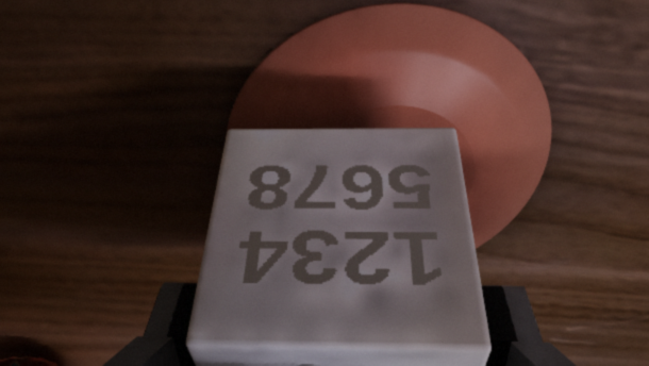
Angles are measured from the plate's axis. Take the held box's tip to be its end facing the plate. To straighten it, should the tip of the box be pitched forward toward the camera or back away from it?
The tip should be pitched back away from the camera.
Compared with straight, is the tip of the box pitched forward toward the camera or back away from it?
The tip is pitched forward toward the camera.
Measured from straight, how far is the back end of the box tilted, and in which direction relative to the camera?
12°, away from the camera
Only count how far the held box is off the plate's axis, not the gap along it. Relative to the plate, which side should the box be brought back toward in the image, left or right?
Right
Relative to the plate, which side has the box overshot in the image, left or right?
Left
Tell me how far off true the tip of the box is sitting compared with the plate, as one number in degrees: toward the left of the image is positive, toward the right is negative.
-5°
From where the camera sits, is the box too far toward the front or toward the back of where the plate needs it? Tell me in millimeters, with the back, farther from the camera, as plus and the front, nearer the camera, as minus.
-10.5 mm
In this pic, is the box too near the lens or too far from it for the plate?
Too near
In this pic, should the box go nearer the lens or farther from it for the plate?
Farther
